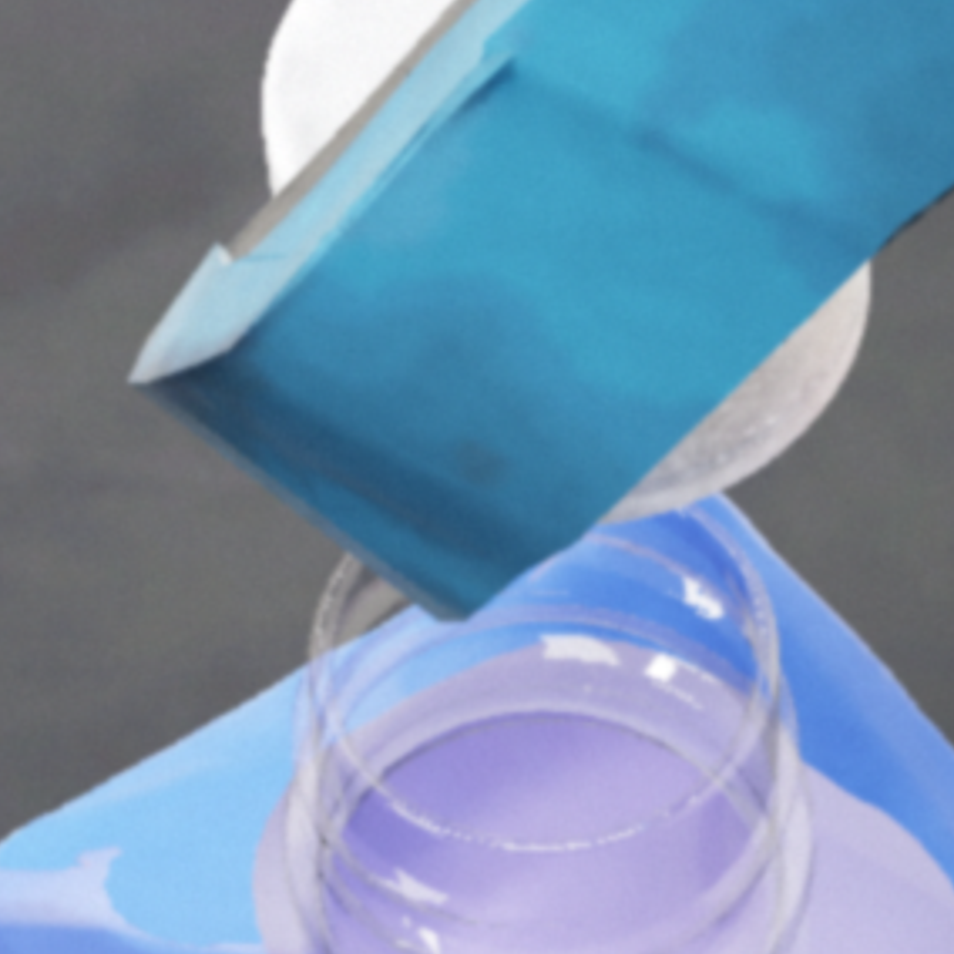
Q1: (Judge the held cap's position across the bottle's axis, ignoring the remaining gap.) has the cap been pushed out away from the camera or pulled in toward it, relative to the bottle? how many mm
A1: pushed out away from the camera, 17 mm
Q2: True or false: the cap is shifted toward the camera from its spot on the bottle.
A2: False
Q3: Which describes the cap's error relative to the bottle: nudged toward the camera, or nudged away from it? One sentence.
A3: It's nudged away from the camera.
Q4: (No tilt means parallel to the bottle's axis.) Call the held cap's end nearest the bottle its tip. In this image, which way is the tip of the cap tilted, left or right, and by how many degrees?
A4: Right, 7 degrees
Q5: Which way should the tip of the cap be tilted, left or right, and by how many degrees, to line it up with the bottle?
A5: Left, 7 degrees
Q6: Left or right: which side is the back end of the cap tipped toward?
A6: Left
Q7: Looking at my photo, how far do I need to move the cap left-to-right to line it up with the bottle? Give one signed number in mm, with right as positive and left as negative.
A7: -1 mm
